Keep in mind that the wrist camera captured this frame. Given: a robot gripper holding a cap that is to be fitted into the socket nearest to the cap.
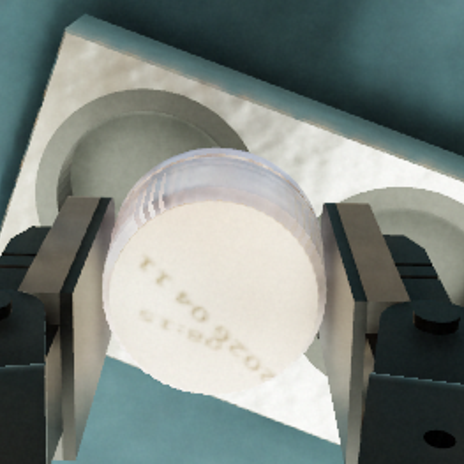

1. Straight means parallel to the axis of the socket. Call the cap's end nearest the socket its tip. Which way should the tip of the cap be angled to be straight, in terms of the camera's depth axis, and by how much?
Toward the camera, 2°
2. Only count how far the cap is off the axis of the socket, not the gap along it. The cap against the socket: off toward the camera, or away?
toward the camera
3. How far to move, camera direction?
6.2 mm away from the camera.
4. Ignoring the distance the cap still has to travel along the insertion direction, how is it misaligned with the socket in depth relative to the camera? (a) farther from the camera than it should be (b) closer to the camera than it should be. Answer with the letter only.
b
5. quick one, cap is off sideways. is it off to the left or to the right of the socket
to the right
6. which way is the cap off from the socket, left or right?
right
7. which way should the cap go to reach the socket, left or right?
left
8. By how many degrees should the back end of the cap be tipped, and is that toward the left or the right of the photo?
4°, toward the left.
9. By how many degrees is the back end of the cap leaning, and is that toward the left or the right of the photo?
4°, toward the right.
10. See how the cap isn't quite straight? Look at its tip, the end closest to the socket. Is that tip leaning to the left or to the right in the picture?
Left
